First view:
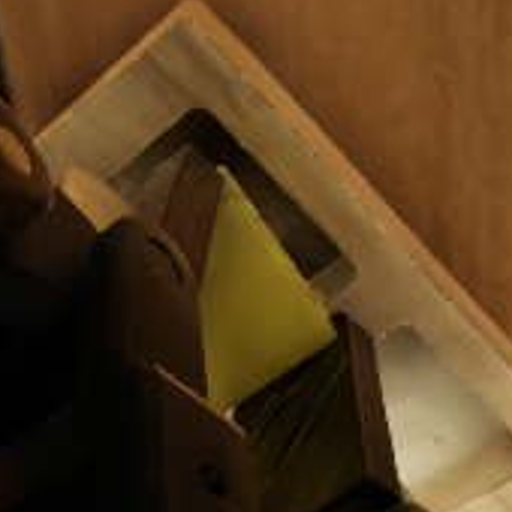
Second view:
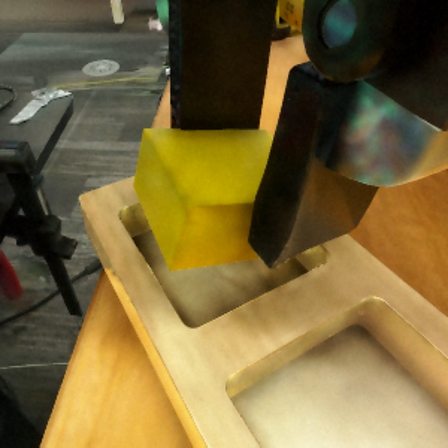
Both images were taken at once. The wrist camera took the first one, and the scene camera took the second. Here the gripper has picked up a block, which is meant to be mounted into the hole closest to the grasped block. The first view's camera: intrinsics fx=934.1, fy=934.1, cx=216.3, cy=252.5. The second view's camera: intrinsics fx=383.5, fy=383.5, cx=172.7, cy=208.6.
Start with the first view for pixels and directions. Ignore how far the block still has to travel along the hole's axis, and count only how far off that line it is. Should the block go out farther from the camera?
No

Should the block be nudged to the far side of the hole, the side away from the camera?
No

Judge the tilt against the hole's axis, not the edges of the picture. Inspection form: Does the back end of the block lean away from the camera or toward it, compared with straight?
The back end leans 12° toward the camera.

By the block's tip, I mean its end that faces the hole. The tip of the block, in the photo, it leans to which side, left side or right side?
left

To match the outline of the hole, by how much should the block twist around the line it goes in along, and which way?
Anticlockwise, 8°.

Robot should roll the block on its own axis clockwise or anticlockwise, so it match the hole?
anticlockwise

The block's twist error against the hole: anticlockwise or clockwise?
The twist error is clockwise.
